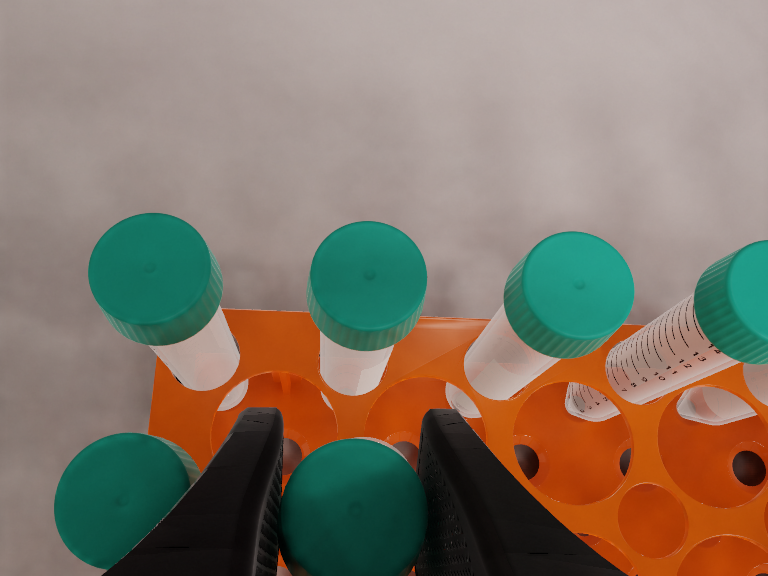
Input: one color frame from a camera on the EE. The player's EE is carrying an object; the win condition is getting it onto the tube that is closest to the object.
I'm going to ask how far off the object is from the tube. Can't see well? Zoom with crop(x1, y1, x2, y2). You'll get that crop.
crop(210, 346, 440, 576)
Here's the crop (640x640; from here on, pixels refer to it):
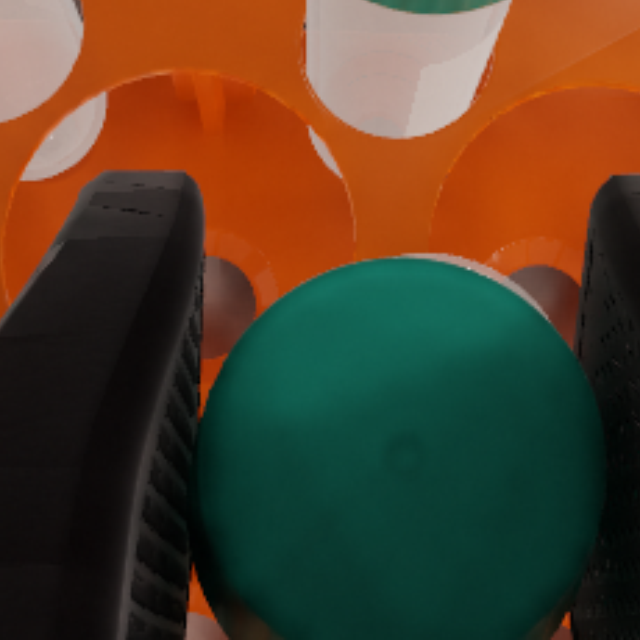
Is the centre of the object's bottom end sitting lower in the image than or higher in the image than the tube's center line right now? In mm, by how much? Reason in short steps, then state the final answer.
Bottom at [391, 501], tube at [427, 402]
Gap along the axis ≈ 4.0 mm
Pushed straight on, it lands at [388, 503]
Its miss has a component of 100.8 px down in the image
Scale that way ≈ 19.0 px/mm
Offset = 100.8 / 19.0 = 5.3 mm
=> Lower, 5.3 mm
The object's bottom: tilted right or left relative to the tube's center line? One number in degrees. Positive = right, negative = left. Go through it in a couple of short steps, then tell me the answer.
Bottom at [391, 501]
10 mm back along its center line: [402, 459]
If it were straight, that would be at [399, 496]
The difference has a component of 2.3 px right
At about 20.74 px/mm, that's 2.3 / 20.74 = 0.1 mm
Its rear end leans asin(0.1 / 10) = 1° that way, so its bottom points left
=> -1
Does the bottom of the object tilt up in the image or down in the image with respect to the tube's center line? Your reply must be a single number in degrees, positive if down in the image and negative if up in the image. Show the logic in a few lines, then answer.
Bottom at [391, 501]
10 mm back along its center line: [402, 459]
If it were straight, that would be at [399, 496]
The difference has a component of 37.7 px up in the image
At about 21.69 px/mm, that's 37.7 / 21.69 = 1.7 mm
Its rear end leans asin(1.7 / 10) = 10° that way, so its bottom points down in the image
=> 10
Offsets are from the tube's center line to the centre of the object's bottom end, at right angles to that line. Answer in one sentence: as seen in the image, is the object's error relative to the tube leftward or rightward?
Its error is leftward.
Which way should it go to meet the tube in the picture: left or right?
Right
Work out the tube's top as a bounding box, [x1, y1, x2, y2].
[276, 254, 572, 561]
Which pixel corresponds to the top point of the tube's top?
[428, 251]
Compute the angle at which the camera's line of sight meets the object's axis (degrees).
12°
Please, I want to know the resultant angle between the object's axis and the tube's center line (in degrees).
10°
